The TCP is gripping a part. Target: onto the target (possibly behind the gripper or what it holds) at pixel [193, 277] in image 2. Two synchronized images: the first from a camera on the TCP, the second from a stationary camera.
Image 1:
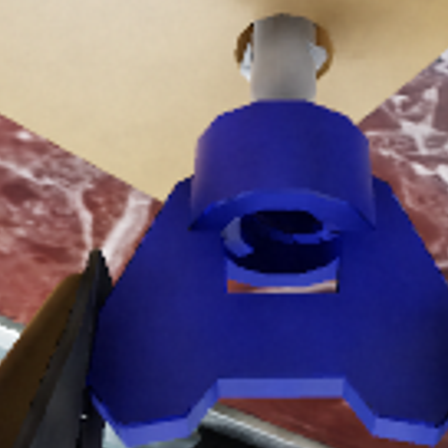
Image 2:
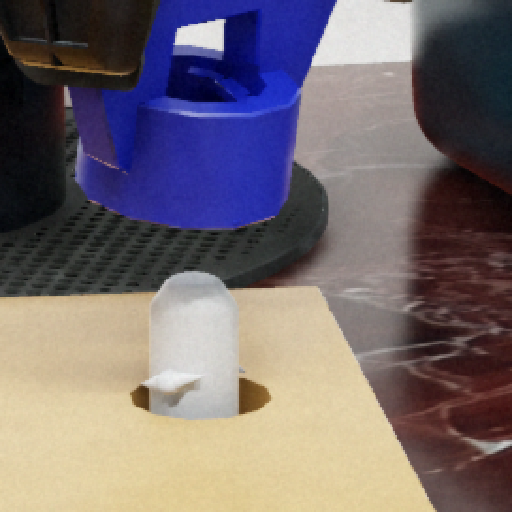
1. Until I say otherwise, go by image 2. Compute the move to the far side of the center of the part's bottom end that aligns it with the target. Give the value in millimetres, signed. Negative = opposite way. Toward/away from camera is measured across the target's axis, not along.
-1.3
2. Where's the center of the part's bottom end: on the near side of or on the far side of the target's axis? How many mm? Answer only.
1.3 mm to the far side
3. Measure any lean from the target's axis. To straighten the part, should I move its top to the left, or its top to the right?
Top to the left
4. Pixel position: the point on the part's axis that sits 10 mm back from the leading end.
[191, 99]
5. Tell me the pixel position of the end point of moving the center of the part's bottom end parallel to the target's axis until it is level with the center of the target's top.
[181, 274]
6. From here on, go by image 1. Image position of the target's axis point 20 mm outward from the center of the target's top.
[280, 237]
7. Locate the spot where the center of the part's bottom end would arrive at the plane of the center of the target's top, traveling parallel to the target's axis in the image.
[283, 100]
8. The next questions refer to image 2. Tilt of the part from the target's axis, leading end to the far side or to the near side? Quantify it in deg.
6° to the far side
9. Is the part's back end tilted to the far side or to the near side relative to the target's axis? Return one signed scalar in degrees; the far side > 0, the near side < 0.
-6
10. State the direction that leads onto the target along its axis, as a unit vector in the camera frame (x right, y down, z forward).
[0.02, 0.94, 0.34]
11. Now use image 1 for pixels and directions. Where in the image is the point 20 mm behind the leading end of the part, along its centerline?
[281, 312]
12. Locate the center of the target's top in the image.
[282, 110]
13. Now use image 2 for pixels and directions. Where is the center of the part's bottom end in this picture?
[180, 193]
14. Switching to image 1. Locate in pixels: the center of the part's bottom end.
[282, 150]
